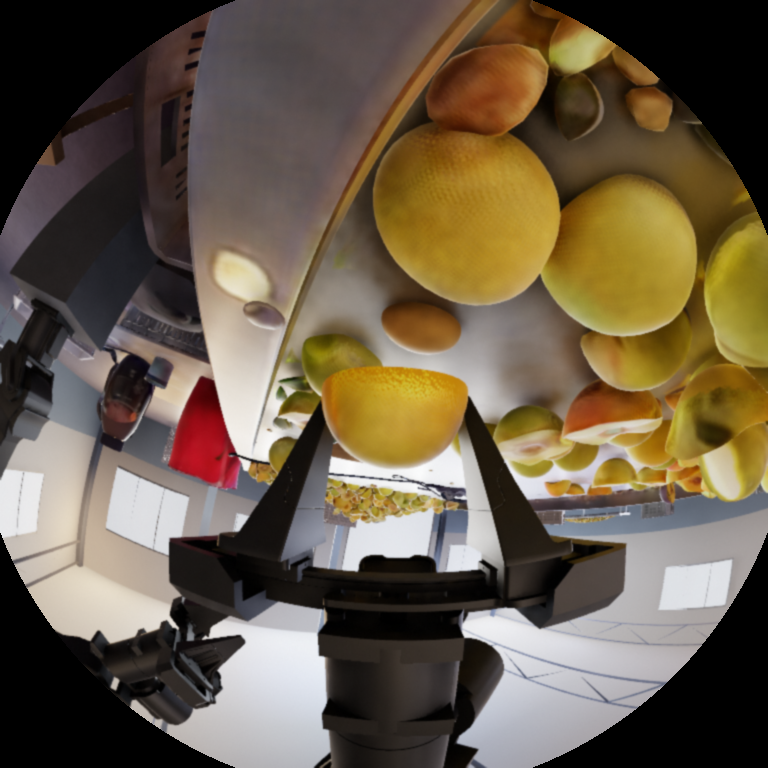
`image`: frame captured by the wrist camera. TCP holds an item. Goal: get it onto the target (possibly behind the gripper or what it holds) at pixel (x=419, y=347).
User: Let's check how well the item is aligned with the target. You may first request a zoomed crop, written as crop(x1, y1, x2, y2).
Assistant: crop(280, 290, 530, 540)
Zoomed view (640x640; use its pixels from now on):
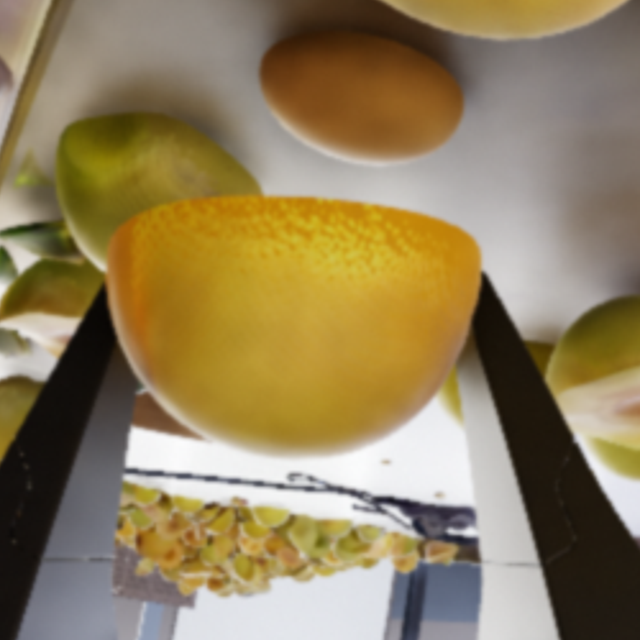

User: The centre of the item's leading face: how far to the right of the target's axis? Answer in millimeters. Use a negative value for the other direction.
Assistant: -7

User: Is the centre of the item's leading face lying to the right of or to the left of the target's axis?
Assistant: Left

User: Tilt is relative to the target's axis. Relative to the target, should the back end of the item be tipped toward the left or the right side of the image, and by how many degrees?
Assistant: Toward the left side, 7 degrees

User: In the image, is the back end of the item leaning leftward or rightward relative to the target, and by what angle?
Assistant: Rightward, 7°

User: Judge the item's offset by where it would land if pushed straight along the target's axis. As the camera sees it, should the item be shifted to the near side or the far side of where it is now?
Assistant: the near side

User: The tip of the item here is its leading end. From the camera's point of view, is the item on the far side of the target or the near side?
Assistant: The far side

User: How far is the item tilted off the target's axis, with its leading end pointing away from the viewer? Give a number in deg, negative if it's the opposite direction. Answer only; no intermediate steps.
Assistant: -1

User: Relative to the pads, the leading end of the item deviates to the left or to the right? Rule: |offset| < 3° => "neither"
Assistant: neither
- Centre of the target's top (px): (356, 146)
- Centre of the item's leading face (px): (296, 268)
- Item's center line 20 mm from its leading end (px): (293, 380)
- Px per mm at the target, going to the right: 5.7
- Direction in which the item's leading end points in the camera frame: [0.04, -0.91, 0.41]
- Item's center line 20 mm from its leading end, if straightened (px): (278, 378)
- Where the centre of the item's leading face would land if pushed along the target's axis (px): (312, 169)
